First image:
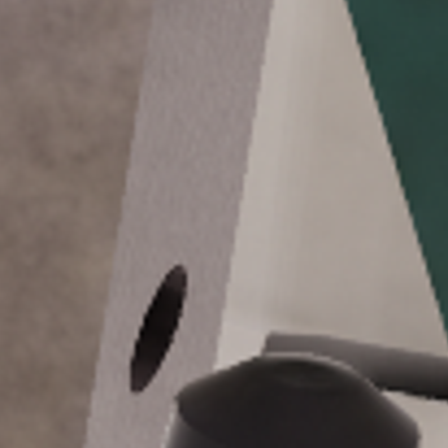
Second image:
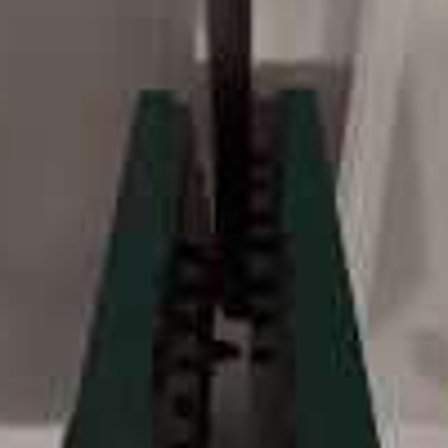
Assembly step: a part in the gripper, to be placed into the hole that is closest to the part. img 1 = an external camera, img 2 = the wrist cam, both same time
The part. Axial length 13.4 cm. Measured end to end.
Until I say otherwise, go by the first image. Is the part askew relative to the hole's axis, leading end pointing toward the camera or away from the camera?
toward

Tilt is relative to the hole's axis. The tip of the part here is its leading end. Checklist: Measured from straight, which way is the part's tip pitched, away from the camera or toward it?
The tip is pitched 6° toward the camera.
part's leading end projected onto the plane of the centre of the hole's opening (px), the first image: (141,317)
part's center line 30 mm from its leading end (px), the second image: (232,110)
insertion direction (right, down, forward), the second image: [-0.08, 0.92, 0.39]
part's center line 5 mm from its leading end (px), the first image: (357,363)
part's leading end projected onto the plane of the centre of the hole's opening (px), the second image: (235,361)
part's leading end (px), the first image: (264,346)
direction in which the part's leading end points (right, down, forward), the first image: [-0.97, -0.18, 0.13]
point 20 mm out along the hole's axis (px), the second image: (216,222)

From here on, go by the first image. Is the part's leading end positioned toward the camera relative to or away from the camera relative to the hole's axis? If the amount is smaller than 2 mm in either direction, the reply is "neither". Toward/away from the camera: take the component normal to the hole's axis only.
toward
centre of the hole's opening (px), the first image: (158,329)
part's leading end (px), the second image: (239,319)
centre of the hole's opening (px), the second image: (205,350)
